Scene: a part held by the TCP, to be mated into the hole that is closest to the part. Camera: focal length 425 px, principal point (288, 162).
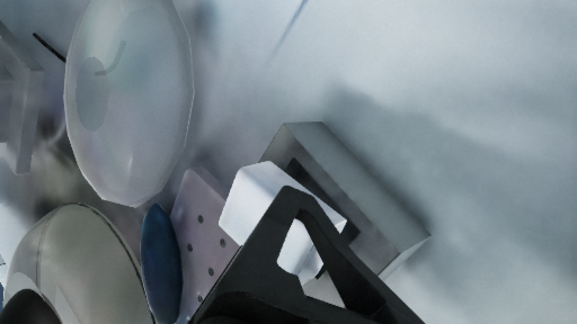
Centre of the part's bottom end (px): (294, 216)
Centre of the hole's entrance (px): (305, 217)
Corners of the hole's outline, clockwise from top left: (294, 155), (361, 231), (317, 280), (259, 205)
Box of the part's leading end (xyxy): [248, 159, 348, 274]
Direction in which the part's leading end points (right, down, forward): [0.60, -0.17, 0.78]
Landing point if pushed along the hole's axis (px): (299, 214)

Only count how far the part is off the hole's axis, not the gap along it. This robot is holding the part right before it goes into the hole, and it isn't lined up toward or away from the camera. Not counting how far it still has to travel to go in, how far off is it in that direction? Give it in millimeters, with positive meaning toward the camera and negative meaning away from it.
-2.7 mm

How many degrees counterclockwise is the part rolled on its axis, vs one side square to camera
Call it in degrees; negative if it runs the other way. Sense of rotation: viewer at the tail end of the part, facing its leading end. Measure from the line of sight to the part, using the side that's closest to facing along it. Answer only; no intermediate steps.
32.4

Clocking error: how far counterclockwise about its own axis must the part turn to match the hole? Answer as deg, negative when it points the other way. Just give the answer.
-9.8

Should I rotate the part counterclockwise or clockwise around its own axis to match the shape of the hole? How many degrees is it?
Clockwise, 9.8°

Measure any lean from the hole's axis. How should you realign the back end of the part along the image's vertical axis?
Tilt it up

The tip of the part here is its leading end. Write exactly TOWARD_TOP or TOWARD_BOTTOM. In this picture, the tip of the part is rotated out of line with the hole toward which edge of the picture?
TOWARD_TOP
